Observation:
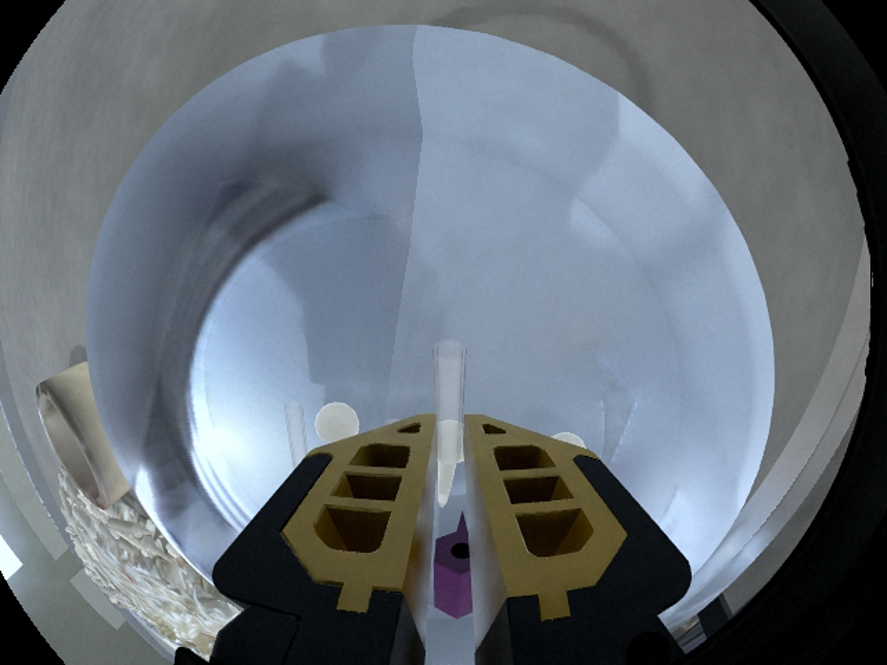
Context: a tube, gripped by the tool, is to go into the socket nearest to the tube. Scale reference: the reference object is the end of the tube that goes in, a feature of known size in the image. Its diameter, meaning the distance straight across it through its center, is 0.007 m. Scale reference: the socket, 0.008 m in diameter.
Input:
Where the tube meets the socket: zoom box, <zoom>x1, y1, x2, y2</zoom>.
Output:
<zoom>310, 290, 590, 570</zoom>
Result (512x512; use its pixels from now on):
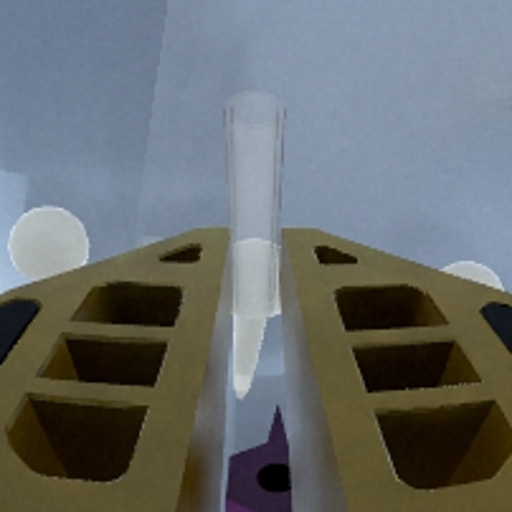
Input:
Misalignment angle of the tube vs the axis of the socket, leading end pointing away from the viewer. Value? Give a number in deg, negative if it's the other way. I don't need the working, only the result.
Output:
20
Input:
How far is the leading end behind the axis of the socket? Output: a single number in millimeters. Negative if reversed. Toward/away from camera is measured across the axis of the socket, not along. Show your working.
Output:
Leading end at (253, 304), socket at (276, 477)
Gap along the axis ≈ 43.8 mm
Pushed straight in, it lands at (249, 471)
Its miss has a component of 5.5 px away from the viewer
Scale that way ≈ 3.7 px/mm
Offset = 5.5 / 3.7 = 1.5 mm
So: 1.5
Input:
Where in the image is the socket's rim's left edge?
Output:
(256, 477)
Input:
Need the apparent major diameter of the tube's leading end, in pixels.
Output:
42 px
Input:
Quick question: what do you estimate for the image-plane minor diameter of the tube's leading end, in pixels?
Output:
34 px
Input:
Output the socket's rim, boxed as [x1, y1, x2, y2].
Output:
[256, 463, 296, 492]
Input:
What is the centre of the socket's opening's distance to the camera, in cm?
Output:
13.5 cm
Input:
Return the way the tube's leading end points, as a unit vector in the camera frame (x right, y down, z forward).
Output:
[0.01, 0.81, 0.59]
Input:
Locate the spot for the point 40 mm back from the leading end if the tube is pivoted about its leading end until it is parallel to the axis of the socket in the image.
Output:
(257, 65)
